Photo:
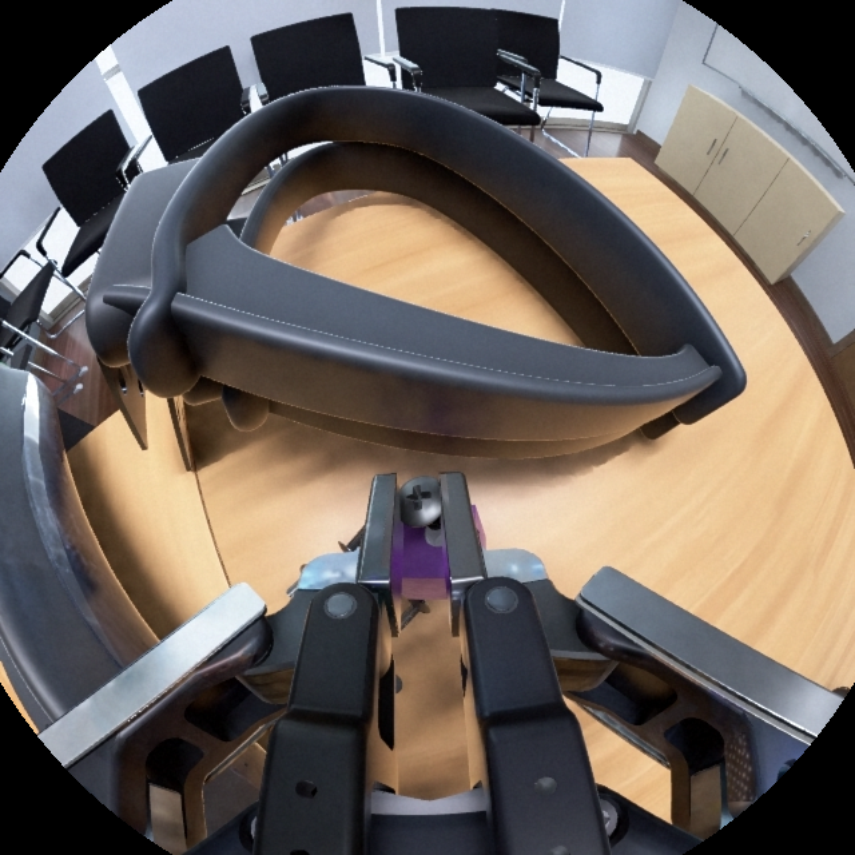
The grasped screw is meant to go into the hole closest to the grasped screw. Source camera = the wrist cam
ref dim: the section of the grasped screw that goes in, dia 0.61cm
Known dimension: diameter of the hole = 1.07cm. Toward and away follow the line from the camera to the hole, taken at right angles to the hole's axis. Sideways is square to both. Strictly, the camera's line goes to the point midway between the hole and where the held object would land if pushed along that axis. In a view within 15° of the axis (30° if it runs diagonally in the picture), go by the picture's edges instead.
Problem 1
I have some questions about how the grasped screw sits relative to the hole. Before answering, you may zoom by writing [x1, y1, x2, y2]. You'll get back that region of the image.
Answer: [370, 460, 510, 600]
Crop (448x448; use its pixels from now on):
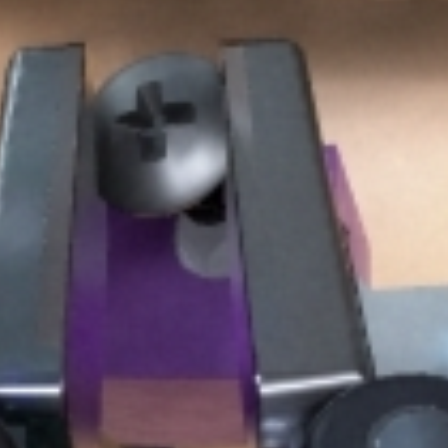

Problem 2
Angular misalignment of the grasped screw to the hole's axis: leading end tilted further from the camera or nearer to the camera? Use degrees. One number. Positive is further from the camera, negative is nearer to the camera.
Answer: 5

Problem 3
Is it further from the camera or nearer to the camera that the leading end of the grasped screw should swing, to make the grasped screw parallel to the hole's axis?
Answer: Nearer

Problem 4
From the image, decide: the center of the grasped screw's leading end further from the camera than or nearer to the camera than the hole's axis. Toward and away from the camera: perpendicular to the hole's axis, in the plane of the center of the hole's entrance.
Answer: Nearer

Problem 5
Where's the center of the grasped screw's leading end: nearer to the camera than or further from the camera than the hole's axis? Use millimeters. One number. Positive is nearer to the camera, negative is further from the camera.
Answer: 7.1

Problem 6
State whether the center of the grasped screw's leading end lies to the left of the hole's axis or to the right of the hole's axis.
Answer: Right

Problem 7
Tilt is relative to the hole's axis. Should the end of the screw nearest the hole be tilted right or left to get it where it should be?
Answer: left

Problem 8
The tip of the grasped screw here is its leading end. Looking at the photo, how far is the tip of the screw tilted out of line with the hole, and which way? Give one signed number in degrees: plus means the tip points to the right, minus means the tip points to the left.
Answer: 5°
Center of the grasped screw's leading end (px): (216, 200)
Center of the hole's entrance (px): (223, 231)
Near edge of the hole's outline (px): (244, 268)

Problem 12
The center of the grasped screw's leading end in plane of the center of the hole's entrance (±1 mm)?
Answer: No
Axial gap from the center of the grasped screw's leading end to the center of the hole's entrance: 18.0 mm
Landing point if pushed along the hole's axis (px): (258, 276)
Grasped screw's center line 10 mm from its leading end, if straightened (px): (187, 147)
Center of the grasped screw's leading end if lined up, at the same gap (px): (178, 152)
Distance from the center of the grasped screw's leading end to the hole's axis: 7.2 mm
